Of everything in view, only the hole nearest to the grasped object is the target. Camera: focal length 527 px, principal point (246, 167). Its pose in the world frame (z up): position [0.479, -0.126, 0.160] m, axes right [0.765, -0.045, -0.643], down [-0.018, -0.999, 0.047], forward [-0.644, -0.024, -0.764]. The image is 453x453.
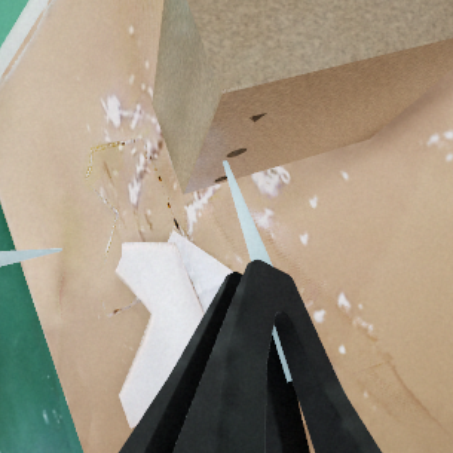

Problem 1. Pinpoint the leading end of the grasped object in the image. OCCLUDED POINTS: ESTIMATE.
(224, 161)
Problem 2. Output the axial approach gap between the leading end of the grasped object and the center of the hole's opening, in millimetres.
1.1 mm
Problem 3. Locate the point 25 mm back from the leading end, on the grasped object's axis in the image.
(251, 236)
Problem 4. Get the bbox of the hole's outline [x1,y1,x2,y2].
[226, 148, 247, 157]
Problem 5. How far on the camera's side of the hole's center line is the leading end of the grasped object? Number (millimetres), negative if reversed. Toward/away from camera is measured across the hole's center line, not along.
-1.0
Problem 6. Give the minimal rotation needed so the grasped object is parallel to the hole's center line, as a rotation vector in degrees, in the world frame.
[5, 2, -4]
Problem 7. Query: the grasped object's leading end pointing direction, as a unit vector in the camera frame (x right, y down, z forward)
[-0.33, -0.88, 0.35]
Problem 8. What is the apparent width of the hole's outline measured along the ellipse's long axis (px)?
22 px
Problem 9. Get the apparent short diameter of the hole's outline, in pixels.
6 px
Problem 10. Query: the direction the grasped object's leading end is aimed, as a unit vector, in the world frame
[-0.46, 0.88, -0.10]
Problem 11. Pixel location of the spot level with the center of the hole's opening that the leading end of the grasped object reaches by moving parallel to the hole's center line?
(223, 158)
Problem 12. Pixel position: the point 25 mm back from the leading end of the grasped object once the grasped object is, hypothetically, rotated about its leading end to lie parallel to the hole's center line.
(253, 238)
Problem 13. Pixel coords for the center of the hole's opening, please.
(236, 152)
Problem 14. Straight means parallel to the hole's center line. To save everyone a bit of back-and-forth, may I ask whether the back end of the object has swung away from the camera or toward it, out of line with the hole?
Toward
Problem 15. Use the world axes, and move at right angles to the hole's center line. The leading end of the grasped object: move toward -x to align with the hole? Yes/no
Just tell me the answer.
No
